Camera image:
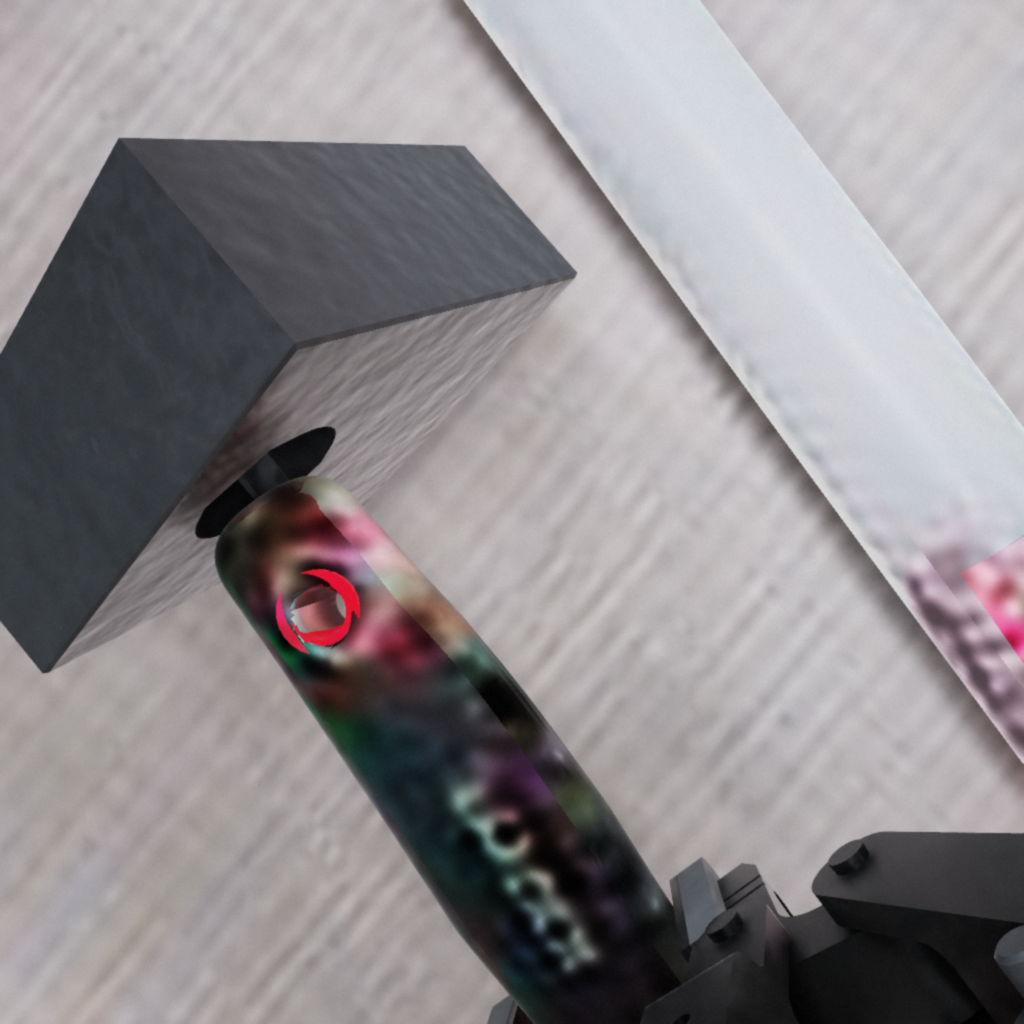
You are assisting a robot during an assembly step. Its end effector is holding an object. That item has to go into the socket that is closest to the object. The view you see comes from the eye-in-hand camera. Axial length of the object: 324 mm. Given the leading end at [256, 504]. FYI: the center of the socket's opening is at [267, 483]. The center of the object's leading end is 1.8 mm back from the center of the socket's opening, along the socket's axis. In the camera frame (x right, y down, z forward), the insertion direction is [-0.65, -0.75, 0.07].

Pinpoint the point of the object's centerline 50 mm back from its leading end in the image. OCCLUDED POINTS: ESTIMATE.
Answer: [449, 736]
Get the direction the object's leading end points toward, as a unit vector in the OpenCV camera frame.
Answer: [-0.64, -0.77, 0.02]
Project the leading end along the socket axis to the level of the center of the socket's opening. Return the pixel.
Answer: [249, 496]
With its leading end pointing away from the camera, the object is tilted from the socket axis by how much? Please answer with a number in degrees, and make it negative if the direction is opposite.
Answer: -3
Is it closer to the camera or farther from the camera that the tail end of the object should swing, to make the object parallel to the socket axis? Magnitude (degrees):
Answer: closer, 3 deg
